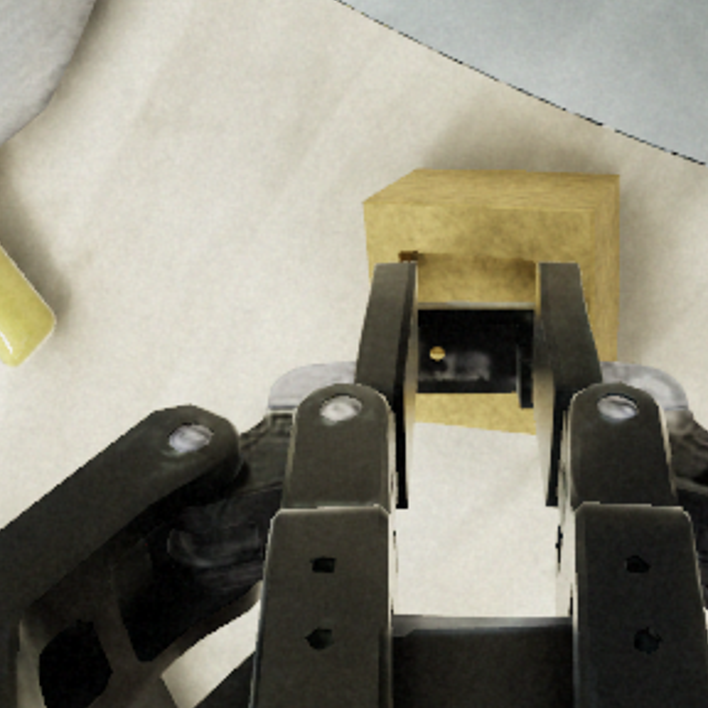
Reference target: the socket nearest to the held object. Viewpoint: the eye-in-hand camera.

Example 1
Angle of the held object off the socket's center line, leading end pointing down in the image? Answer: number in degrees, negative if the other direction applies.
3
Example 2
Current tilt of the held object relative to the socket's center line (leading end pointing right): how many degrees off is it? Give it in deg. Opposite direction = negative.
-19
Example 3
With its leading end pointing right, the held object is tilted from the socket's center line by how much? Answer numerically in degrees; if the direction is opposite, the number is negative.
-19
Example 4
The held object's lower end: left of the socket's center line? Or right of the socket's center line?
Right
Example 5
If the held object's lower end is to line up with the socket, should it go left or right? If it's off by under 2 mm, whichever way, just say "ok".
Left
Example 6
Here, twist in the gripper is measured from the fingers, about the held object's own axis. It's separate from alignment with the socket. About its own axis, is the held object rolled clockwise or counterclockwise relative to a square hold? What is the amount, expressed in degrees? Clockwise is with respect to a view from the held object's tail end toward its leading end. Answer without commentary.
Counterclockwise, 2°
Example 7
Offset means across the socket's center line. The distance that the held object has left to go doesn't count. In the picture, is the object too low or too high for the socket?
It's too low in the picture.
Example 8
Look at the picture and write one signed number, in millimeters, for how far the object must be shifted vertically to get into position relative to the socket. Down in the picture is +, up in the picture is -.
-2.1 mm
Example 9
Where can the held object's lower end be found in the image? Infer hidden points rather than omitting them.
[474, 346]
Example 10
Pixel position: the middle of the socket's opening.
[468, 307]
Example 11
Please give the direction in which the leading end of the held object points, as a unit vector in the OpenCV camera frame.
[-0.01, -0.40, 0.92]
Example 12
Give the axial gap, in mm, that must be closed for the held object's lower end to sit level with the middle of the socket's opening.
12.3 mm
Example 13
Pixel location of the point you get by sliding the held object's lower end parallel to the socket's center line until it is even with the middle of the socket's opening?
[494, 320]
